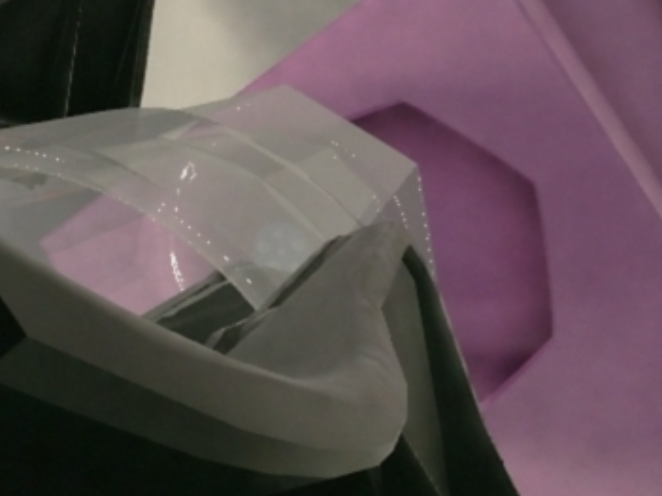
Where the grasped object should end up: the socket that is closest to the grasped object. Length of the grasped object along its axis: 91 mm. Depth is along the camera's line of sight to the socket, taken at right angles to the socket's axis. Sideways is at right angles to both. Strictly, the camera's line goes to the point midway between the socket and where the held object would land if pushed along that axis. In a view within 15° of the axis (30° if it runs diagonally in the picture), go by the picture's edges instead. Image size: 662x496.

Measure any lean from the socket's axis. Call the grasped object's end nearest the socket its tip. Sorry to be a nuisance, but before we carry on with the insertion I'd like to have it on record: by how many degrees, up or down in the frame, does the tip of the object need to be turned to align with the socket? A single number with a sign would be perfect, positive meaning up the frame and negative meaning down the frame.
-9°
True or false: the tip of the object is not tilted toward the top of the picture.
False
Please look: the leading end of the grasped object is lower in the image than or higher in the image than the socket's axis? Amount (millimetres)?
higher, 13.8 mm
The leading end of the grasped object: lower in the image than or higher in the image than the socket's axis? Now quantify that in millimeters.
higher, 13.8 mm
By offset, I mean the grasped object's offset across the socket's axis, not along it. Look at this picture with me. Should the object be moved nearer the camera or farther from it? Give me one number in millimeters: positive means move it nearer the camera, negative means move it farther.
+14.1 mm
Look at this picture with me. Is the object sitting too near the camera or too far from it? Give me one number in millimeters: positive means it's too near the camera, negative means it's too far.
-14.1 mm
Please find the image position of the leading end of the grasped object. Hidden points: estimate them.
(284, 249)
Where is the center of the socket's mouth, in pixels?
(384, 276)
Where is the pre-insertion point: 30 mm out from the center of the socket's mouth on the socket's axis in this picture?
(332, 308)
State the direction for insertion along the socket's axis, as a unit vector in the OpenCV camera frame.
[0.33, -0.13, 0.93]
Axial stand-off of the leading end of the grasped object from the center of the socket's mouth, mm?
6.1 mm
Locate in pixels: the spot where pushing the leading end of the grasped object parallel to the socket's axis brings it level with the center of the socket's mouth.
(295, 244)
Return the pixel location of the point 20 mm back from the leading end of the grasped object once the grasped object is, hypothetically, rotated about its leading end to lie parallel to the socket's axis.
(241, 267)
